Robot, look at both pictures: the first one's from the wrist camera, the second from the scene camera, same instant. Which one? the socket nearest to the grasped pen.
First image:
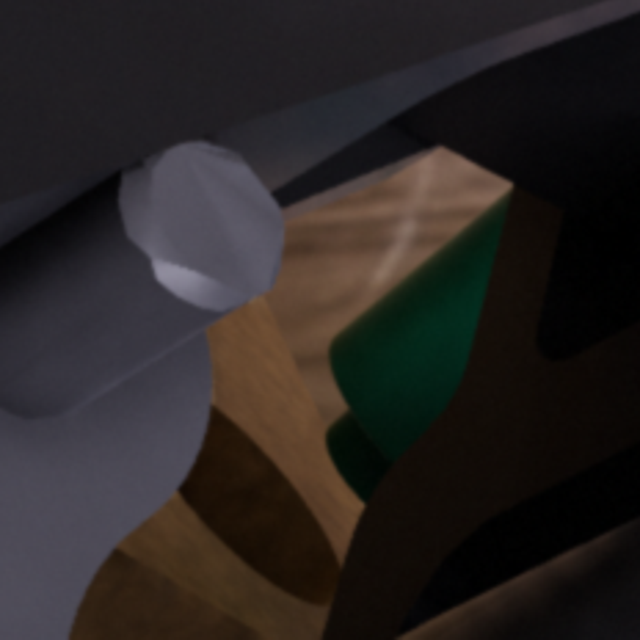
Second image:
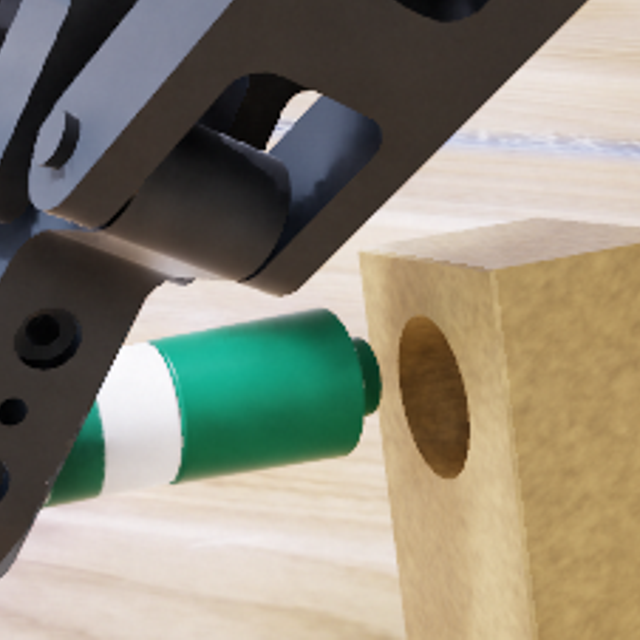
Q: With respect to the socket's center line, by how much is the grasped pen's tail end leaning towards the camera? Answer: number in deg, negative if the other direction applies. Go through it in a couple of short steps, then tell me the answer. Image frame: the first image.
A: Leading end at (374, 481)
10 mm back along its center line: (483, 382)
If it were straight, that would be at (487, 384)
The difference has a component of 2.1 px towards the camera
At about 2.54 px/mm, that's 2.1 / 2.54 = 0.8 mm
Its tail end leans asin(0.8 / 10) = 5° that way, so its leading end points away from the camera
Final answer: 5
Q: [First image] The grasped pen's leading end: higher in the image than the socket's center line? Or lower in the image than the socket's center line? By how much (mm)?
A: 5.8 mm lower
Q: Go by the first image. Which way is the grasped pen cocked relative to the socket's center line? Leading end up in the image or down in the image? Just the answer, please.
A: down
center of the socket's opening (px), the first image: (238, 487)
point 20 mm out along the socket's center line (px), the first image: (468, 291)
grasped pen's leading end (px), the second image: (364, 375)
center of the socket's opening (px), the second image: (432, 397)
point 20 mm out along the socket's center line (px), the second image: (281, 430)
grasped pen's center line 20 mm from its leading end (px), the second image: (214, 402)
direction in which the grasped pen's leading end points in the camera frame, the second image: [0.86, -0.12, 0.49]
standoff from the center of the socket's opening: 6.7 mm
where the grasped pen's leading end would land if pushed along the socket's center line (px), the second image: (413, 365)
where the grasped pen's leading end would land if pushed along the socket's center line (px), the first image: (296, 548)
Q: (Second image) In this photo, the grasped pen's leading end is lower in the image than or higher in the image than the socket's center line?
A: higher
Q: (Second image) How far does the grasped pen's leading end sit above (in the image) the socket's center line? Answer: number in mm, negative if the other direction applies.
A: 4.4
